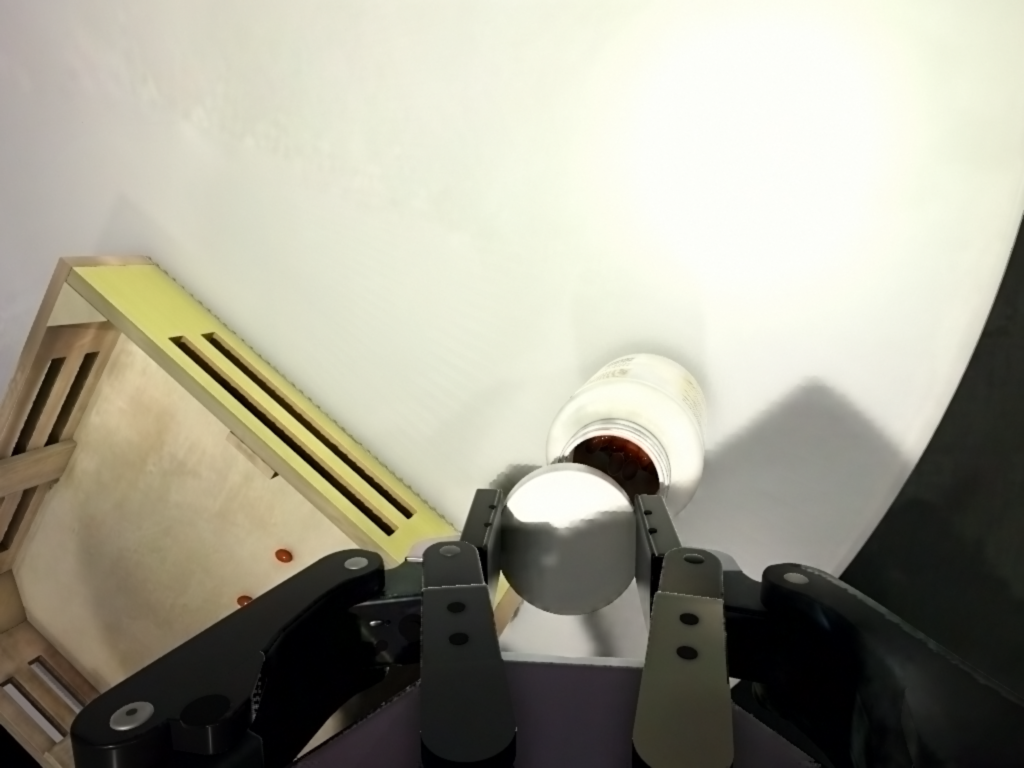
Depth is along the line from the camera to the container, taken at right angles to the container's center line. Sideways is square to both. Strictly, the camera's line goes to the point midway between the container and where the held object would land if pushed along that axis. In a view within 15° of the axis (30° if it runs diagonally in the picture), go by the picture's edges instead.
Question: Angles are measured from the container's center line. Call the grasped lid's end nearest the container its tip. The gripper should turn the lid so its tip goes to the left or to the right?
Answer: So the tip goes to the right.
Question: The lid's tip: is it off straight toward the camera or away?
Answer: Away, by 15°.
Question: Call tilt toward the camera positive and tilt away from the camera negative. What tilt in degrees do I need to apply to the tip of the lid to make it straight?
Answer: +15°
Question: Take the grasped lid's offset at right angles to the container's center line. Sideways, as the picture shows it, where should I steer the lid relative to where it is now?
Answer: Further right
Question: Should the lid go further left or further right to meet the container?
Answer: right
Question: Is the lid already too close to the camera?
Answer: No
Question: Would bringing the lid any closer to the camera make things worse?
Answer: No
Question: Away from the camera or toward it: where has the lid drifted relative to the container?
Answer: Away from it
